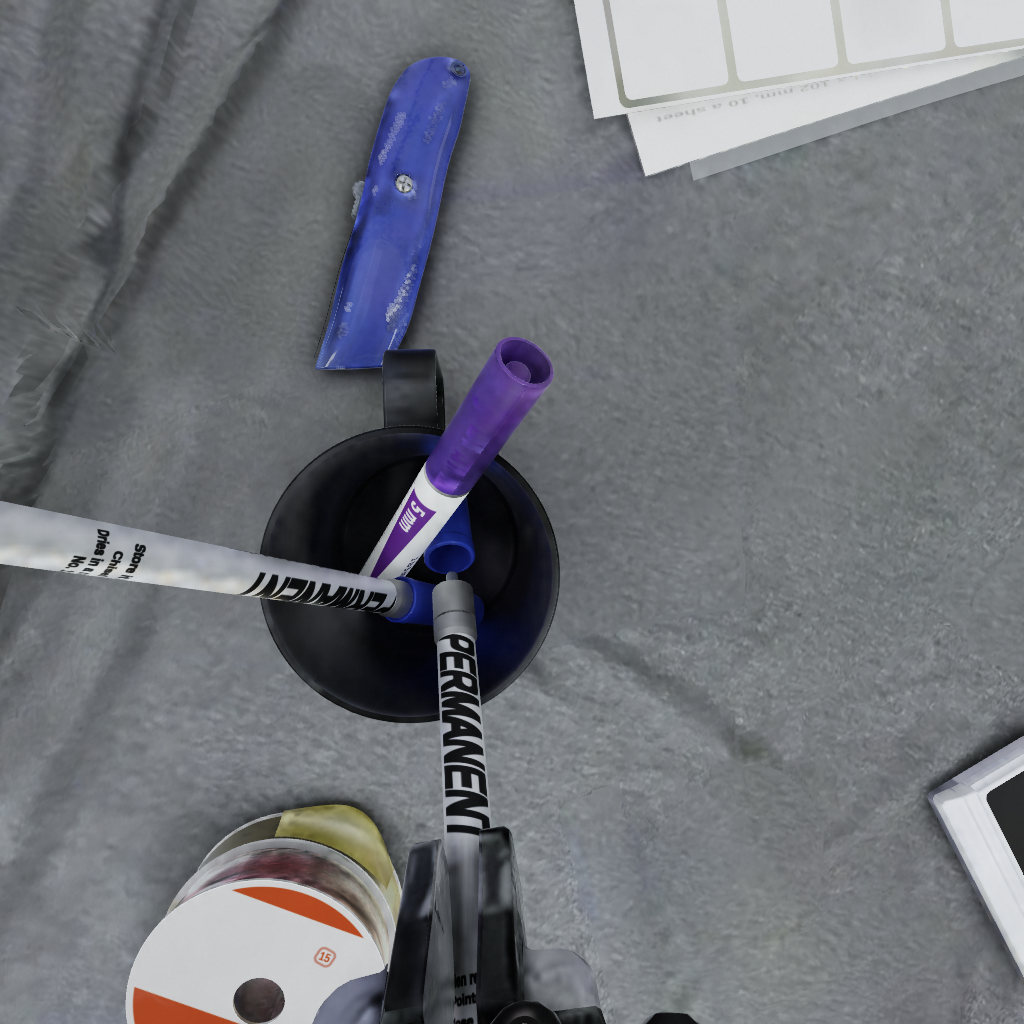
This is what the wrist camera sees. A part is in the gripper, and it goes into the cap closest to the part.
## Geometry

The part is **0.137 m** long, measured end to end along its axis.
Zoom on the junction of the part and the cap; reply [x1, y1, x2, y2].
[350, 490, 560, 700]
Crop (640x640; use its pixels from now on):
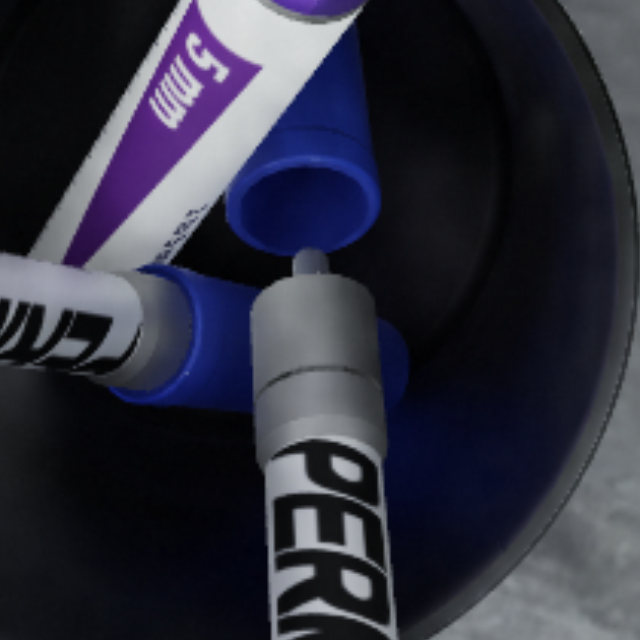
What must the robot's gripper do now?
It's lined up and straight, so guide it straight in.
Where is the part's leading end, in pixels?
(309, 251)
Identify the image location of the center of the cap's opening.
(304, 209)
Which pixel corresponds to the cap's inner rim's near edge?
(300, 165)
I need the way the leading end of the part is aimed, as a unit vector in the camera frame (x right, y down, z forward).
[-0.12, -0.72, 0.69]
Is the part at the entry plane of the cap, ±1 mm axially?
No
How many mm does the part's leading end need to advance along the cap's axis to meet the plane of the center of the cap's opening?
5.9 mm
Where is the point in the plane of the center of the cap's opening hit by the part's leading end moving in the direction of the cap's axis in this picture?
(306, 209)
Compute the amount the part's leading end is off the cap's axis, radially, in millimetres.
0.3
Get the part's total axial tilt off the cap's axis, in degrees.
1
